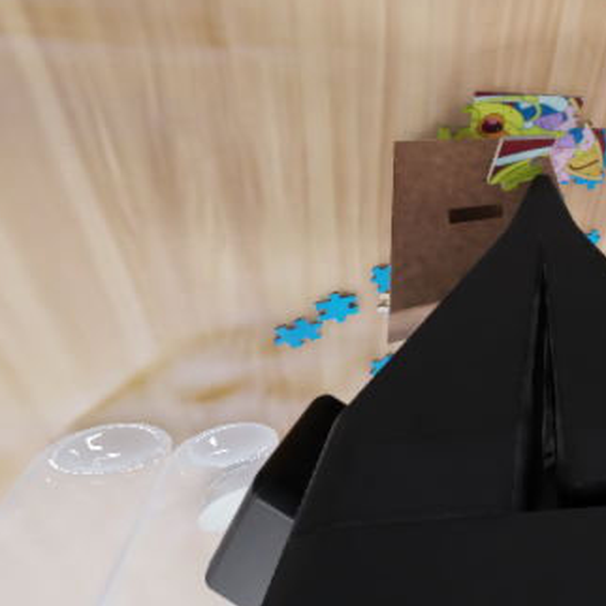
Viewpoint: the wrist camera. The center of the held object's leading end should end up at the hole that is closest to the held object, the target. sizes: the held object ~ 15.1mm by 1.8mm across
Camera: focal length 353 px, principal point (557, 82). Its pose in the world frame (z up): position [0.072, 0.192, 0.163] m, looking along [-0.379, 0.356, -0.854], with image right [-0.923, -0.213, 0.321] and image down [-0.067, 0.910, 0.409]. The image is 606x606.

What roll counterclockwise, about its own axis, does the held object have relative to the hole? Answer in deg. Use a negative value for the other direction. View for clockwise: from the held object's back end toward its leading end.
0

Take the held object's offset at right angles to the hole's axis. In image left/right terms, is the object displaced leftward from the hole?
No

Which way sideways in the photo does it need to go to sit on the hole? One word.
left

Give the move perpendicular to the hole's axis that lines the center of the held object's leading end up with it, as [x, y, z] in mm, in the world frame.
[6.0, -1.2, -3.3]

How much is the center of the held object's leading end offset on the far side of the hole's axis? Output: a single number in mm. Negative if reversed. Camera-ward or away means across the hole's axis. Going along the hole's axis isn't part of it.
-0.6

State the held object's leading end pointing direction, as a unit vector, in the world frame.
[0.01, 0.95, -0.32]

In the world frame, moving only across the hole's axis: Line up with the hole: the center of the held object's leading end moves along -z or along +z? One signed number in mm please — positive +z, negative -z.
-3.3

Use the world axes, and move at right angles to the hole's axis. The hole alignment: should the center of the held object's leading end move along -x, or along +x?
+x

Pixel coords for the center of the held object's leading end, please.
(508, 188)

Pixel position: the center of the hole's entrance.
(476, 213)

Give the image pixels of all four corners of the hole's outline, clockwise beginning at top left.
(448, 209), (501, 203), (503, 217), (449, 224)

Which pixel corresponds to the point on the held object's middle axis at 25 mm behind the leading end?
(529, 137)

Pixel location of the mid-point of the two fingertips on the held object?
(542, 189)

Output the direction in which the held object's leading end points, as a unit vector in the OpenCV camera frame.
[-0.31, 0.73, 0.61]

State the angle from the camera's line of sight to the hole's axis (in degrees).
29 degrees

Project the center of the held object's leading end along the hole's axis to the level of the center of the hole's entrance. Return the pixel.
(494, 221)
